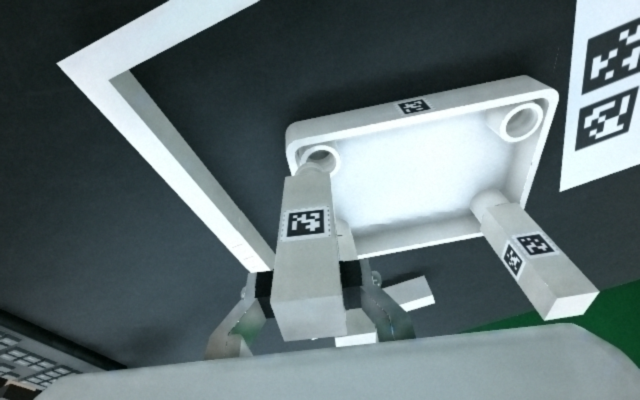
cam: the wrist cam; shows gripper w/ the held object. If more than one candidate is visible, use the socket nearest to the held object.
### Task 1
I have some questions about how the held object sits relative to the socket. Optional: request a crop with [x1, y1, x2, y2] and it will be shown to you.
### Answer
[240, 130, 370, 260]
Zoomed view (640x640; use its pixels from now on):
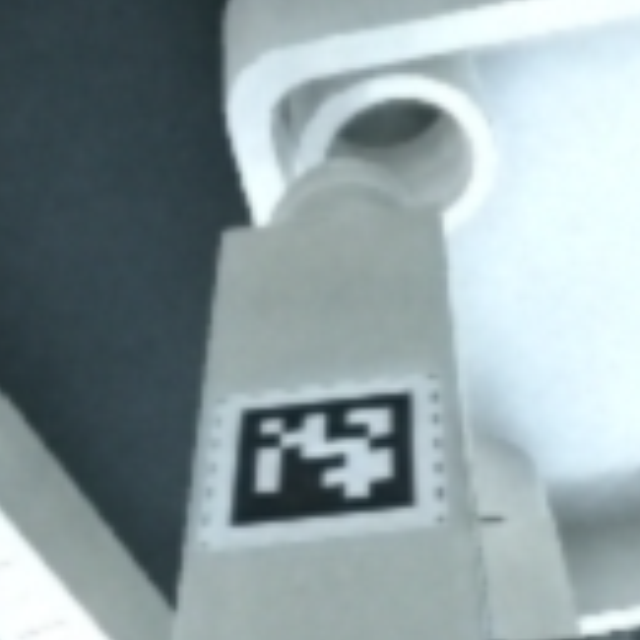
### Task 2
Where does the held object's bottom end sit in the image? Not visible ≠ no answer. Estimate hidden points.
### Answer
(346, 212)
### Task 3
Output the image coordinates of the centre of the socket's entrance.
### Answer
(399, 165)
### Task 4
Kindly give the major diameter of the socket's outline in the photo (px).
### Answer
150 px
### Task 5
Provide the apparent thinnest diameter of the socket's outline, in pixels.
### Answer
126 px
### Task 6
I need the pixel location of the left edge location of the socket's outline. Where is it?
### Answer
(325, 176)
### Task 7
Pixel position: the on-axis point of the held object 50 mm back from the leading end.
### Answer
(347, 411)
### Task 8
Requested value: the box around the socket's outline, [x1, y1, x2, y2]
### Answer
[324, 99, 473, 228]
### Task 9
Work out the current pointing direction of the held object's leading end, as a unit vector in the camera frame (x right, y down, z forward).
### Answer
[-0.03, -0.58, 0.81]
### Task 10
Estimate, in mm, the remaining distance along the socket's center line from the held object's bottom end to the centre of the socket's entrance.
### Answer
12.6 mm
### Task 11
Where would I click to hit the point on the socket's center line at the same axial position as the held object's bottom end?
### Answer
(407, 208)
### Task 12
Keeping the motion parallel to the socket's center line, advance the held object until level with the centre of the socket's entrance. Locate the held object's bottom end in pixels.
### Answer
(341, 169)
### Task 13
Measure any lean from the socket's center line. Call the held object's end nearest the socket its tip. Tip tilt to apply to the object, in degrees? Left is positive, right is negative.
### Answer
+3°
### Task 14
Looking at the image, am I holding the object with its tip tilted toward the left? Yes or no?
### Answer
No
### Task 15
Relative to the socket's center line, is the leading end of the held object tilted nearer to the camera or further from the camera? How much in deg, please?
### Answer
further, 3 deg
